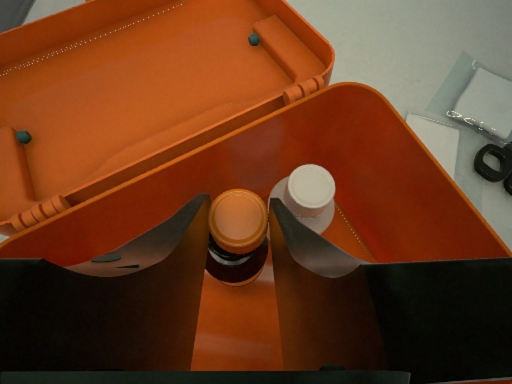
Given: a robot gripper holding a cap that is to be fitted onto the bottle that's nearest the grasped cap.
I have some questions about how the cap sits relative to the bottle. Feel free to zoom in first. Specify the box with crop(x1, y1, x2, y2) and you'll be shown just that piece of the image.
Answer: crop(180, 160, 300, 280)
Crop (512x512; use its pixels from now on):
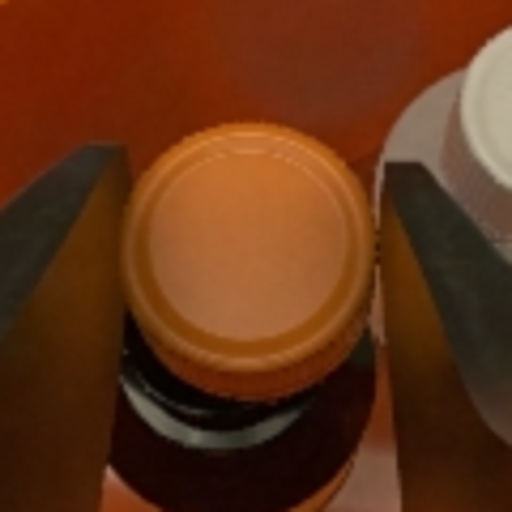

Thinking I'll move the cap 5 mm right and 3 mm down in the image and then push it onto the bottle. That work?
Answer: Not yet. That move goes the wrong way. Shift the cap 5 mm left and 3 mm down in the image. Then push it straight on.

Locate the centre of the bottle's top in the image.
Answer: (215, 323)

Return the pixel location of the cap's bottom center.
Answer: (253, 276)

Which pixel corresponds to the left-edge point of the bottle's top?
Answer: (120, 322)

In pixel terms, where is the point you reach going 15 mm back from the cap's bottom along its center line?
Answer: (247, 246)

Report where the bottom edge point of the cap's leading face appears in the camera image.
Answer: (250, 399)

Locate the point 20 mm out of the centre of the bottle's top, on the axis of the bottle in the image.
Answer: (204, 287)

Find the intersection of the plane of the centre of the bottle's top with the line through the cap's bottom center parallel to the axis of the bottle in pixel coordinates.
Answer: (256, 300)

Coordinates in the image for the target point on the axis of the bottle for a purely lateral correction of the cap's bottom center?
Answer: (208, 301)
